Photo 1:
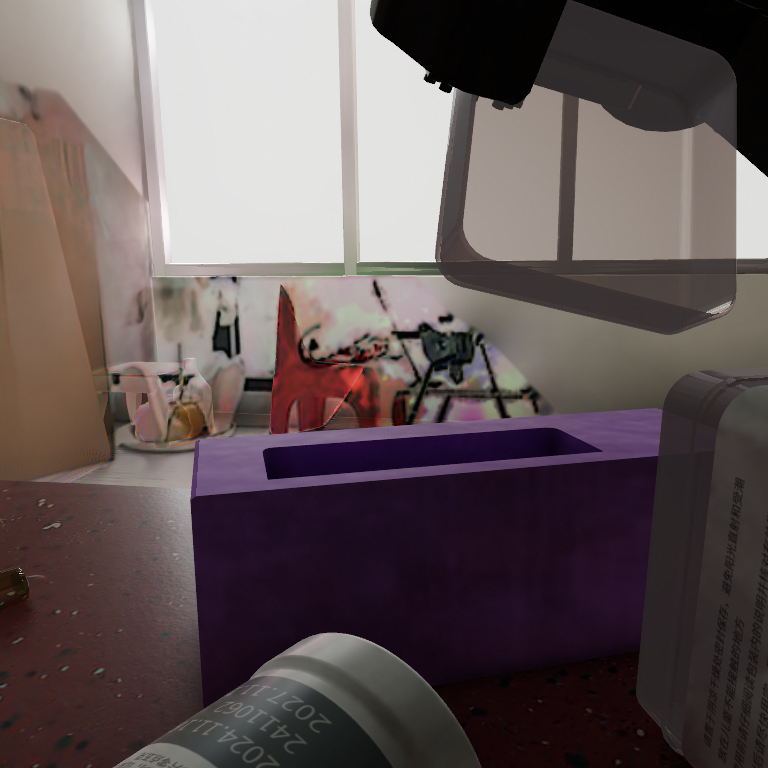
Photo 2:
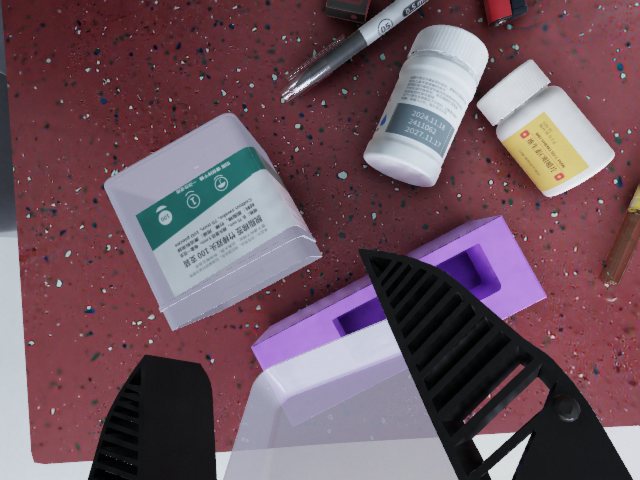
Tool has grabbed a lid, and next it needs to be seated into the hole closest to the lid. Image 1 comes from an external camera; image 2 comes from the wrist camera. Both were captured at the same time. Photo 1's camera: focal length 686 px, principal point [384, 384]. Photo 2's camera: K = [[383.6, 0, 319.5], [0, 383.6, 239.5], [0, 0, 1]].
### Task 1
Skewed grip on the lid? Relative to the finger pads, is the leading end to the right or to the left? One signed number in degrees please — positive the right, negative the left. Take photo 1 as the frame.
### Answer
0

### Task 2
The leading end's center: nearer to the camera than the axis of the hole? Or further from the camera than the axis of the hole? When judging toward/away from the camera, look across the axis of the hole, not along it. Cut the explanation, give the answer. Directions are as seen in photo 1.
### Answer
Further

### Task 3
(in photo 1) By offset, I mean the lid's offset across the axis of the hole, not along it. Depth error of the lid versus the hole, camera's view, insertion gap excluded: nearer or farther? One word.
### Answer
farther

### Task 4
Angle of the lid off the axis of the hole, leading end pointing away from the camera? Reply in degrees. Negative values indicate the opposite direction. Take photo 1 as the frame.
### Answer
-26

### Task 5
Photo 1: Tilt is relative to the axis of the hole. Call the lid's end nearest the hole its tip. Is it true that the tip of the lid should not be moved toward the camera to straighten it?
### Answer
Yes

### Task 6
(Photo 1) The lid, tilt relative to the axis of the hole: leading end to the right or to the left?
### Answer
Left

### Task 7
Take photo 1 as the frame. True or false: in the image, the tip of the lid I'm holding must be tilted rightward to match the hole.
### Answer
True
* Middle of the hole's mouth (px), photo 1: [429, 449]
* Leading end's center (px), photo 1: [582, 303]
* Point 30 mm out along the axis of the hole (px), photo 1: [430, 320]
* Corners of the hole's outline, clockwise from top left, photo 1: [260, 448], [555, 426], [603, 451], [267, 479]
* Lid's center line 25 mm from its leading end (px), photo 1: [588, 206]
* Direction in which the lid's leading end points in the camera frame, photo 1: [-0.13, 0.96, -0.25]
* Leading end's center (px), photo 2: [344, 356]
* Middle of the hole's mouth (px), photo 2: [416, 304]
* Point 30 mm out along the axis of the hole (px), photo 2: [431, 316]
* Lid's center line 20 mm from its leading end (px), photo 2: [343, 398]
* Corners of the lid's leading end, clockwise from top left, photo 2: [263, 368], [412, 307], [432, 342], [287, 397]
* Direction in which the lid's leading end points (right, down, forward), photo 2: [0.08, -0.43, 0.90]
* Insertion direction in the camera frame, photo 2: [0.07, 0.02, 1.00]
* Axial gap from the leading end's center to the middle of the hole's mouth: 32.9 mm
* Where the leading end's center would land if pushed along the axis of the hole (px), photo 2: [344, 335]
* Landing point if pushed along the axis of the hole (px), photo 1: [575, 441]
